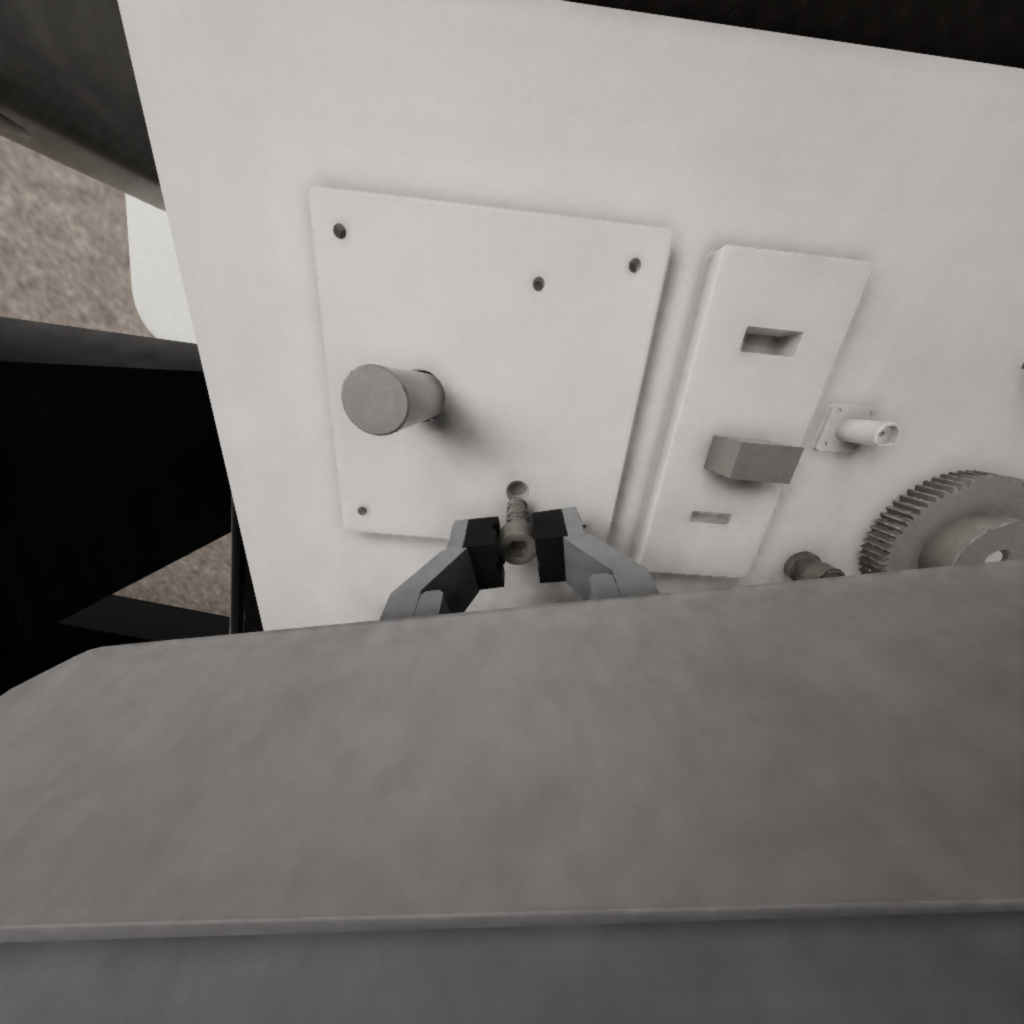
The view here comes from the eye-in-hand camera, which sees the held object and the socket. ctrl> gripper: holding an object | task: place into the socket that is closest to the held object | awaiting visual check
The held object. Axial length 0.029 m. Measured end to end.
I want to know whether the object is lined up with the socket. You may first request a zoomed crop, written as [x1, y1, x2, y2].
[470, 450, 580, 560]
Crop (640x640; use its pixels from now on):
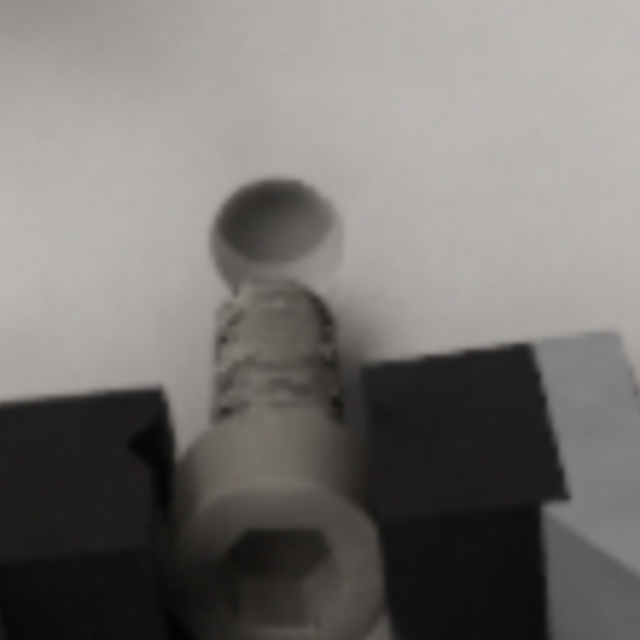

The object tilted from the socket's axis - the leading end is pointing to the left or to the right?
right
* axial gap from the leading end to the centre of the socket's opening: 2.5 mm
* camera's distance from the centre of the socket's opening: 12.7 cm
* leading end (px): (275, 328)
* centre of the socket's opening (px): (277, 244)

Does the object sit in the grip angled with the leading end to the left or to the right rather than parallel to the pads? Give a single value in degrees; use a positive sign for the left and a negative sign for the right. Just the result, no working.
0
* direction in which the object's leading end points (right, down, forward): [0.01, -0.49, 0.87]
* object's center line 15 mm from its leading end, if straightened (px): (281, 414)

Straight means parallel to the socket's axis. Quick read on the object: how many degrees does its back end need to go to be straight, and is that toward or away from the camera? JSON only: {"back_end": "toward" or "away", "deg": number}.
{"back_end": "toward", "deg": 8}
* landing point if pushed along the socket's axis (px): (274, 315)
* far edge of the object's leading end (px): (279, 381)

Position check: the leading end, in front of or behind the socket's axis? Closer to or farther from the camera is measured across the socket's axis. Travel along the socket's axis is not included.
behind
